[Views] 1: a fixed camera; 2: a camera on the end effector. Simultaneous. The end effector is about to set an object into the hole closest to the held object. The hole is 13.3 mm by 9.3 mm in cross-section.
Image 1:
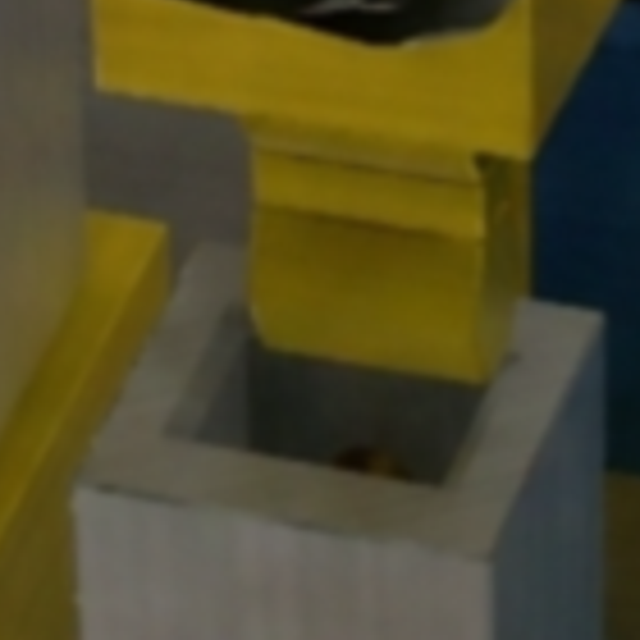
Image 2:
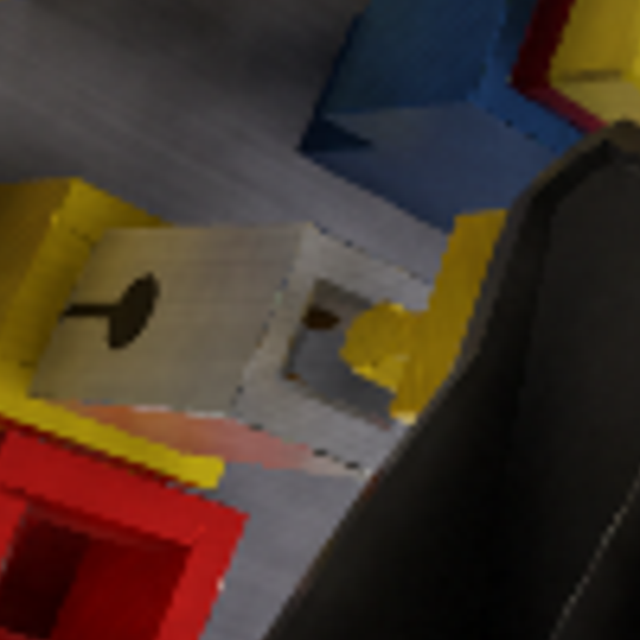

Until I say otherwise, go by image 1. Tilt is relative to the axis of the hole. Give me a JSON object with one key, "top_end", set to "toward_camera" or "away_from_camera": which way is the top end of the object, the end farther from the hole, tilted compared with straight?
{"top_end": "away_from_camera"}
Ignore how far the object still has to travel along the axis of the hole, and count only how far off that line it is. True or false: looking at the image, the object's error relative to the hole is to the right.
True
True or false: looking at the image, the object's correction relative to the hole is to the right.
False
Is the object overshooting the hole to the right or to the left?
right
